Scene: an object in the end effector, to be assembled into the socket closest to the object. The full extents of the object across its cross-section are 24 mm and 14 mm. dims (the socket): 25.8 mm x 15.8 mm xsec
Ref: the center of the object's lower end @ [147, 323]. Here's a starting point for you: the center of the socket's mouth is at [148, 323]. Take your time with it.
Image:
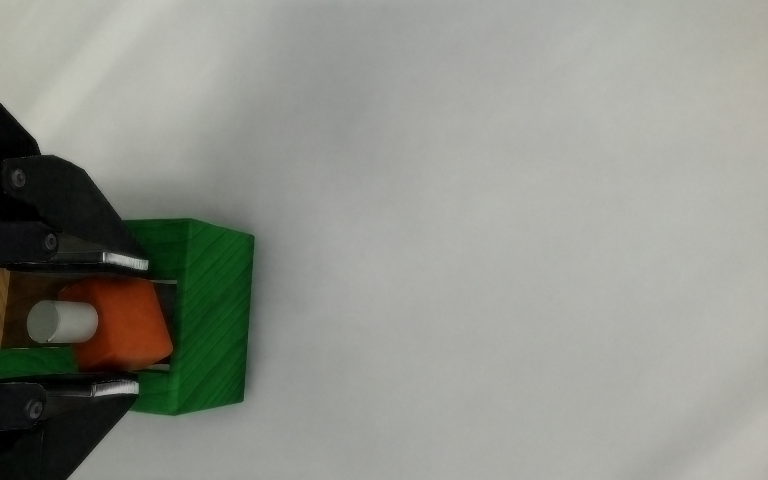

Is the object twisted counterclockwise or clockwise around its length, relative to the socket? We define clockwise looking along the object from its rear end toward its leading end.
Counterclockwise
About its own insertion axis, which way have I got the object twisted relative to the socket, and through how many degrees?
Counterclockwise, through 27 degrees.
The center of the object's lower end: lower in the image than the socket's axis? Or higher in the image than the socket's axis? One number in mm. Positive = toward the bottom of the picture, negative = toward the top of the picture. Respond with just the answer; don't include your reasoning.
0.0
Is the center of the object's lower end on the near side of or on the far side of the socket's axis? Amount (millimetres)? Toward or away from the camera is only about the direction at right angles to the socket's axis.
0.1 mm to the near side
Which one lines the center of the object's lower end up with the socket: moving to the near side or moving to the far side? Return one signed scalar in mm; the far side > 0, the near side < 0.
0.1
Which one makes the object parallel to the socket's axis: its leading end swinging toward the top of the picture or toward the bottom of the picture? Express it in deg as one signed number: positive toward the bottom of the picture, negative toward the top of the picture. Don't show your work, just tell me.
0
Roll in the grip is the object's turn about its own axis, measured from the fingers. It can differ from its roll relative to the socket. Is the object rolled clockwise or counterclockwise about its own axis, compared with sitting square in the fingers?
Counterclockwise
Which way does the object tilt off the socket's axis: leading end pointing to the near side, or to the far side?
Far side
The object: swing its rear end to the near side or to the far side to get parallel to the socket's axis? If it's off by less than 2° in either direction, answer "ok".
Far side
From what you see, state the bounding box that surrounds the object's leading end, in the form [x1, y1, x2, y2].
[119, 278, 177, 369]
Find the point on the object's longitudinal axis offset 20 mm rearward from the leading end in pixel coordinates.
[95, 322]
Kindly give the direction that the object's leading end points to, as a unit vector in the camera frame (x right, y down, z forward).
[0.30, 0.15, 0.94]
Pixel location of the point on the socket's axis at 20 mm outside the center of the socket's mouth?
[94, 323]
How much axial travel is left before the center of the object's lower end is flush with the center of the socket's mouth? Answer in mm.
0.6 mm
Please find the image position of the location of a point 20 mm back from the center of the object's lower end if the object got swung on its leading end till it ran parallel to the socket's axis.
[92, 323]
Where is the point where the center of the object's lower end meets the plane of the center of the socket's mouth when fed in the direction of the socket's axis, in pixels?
[149, 323]
